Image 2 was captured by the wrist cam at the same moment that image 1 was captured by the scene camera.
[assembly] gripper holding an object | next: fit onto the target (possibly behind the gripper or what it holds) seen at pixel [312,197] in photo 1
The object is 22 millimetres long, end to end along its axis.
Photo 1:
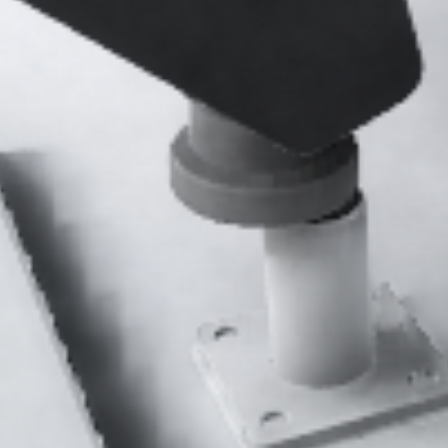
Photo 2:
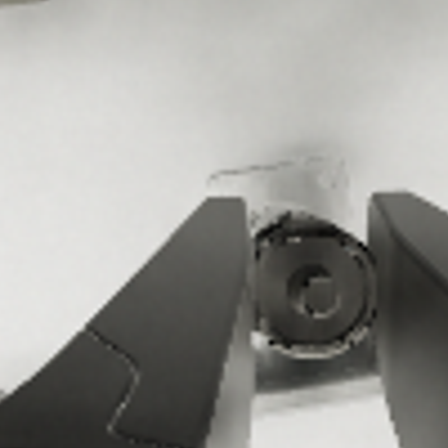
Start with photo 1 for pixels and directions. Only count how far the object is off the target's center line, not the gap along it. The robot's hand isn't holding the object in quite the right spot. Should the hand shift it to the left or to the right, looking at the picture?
It should shift it to the right.
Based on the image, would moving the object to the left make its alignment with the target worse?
Yes
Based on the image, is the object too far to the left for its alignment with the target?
Yes
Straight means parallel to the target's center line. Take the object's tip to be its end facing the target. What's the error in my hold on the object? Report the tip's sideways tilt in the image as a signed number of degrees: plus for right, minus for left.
-3°
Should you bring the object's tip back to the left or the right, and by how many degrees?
The right, 3°
